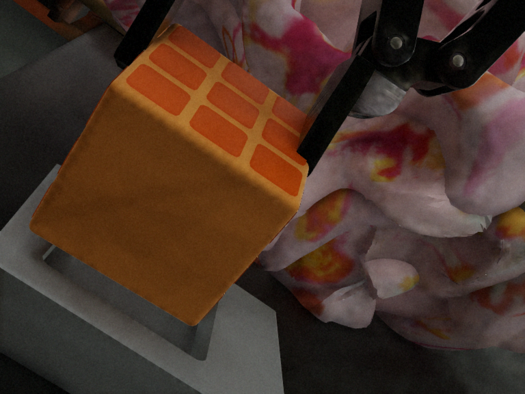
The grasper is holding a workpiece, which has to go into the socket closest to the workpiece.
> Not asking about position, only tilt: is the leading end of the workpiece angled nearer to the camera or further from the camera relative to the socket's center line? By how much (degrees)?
Further, 15 deg
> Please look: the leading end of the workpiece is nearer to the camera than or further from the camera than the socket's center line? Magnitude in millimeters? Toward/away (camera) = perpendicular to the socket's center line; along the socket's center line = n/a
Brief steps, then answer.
Leading end at (140, 233), socket at (143, 275)
Gap along the axis ≈ 14.6 mm
Pushed straight in, it lands at (115, 266)
Its miss has a component of 9.7 px nearer to the camera
Scale that way ≈ 1.34 px/mm
Offset = 9.7 / 1.34 = 7.2 mm
Final answer: Nearer, 7.2 mm
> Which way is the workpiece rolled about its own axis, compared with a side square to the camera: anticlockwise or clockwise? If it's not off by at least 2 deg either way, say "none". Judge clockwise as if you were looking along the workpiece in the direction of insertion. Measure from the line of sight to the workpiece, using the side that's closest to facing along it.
Anticlockwise
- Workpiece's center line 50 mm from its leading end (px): (228, 121)
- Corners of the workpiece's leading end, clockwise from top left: (87, 142), (228, 233), (202, 337), (26, 232)
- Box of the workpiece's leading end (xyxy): [26, 142, 228, 337]
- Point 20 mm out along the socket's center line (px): (178, 231)
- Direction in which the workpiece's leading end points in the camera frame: [-0.58, 0.65, 0.48]
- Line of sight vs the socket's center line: 65 deg
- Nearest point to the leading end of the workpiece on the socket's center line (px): (168, 243)
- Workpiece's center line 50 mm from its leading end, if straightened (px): (235, 110)
